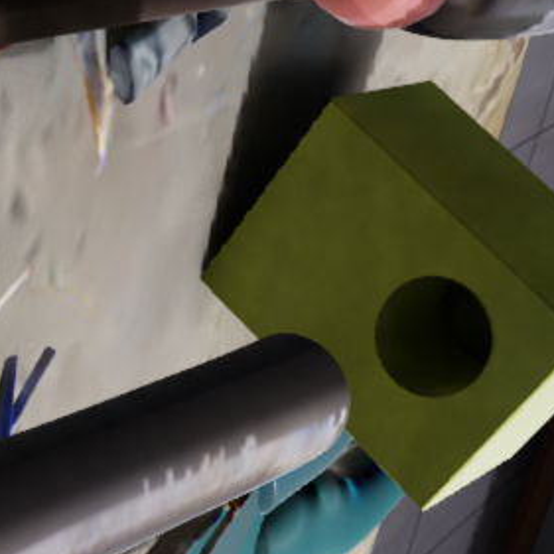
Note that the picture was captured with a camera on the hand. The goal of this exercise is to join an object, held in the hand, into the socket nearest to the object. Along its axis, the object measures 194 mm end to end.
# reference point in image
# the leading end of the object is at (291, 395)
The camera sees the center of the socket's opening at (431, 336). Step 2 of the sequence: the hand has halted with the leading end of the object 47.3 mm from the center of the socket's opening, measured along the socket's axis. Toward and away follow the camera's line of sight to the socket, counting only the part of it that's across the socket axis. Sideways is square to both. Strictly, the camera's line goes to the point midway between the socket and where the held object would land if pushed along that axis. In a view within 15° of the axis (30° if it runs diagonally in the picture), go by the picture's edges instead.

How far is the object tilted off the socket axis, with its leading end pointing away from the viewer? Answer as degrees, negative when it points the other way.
-1
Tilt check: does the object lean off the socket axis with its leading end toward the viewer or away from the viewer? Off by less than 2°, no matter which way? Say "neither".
neither
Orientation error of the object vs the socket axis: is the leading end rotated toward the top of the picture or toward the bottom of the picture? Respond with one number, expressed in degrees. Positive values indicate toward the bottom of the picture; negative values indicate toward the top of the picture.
0
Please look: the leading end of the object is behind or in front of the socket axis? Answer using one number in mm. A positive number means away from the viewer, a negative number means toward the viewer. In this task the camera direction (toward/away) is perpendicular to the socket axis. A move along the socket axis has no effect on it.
-2.7
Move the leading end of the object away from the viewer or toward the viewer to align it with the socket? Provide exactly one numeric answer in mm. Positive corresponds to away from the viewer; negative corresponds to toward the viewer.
2.7
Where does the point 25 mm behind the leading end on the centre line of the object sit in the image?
(187, 442)
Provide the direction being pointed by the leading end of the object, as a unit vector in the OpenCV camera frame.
[0.64, -0.21, 0.74]
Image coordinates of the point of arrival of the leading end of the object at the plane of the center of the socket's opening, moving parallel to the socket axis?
(444, 328)
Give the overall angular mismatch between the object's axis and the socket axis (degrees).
1°
